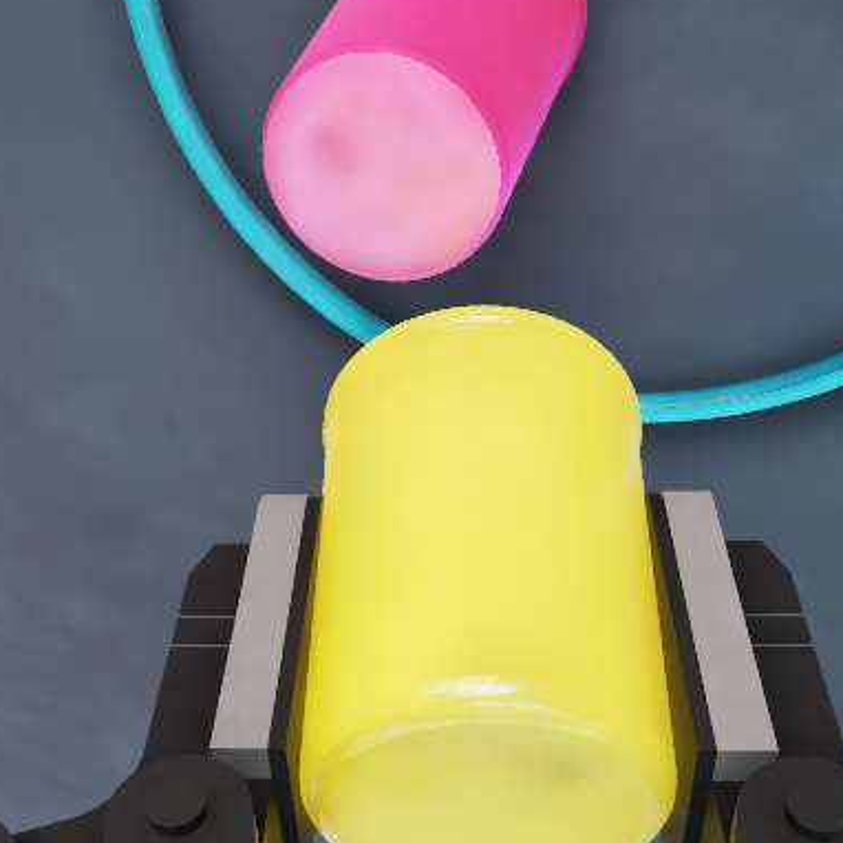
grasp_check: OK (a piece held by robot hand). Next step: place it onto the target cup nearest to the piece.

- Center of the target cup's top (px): [378, 175]
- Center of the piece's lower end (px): [480, 431]
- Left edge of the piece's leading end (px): [329, 393]
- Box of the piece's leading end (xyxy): [324, 304, 638, 538]
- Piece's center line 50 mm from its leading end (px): [486, 802]
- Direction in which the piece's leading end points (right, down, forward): [0.05, -0.71, 0.70]
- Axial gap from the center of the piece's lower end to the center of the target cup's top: 6 mm
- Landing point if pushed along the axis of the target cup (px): [489, 401]
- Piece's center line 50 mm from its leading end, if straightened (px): [380, 756]
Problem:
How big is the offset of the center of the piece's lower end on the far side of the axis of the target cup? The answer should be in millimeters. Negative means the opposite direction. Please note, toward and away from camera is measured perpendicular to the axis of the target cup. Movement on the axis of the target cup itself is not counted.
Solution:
23
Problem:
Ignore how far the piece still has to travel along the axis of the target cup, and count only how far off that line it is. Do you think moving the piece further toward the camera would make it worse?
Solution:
No
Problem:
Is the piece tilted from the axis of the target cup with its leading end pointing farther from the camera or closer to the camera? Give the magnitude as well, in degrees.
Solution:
Closer, 2°
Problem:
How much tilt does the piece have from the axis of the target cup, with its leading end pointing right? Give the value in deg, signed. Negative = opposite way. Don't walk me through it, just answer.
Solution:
-12
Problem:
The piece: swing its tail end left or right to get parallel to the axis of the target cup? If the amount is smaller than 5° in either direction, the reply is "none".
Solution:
Left
